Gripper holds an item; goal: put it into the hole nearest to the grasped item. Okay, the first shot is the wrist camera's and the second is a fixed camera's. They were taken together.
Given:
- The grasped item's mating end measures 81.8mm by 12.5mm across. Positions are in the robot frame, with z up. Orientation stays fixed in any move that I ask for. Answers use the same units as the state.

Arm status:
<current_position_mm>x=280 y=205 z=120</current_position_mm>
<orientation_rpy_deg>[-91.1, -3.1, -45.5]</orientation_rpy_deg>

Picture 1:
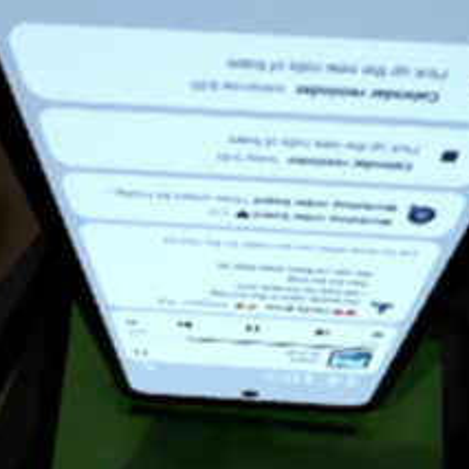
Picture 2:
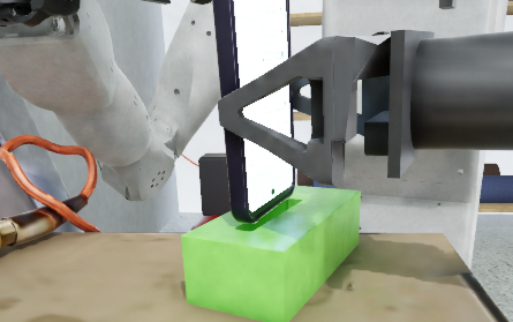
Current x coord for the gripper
280

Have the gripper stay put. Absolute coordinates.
x=280 y=205 z=120
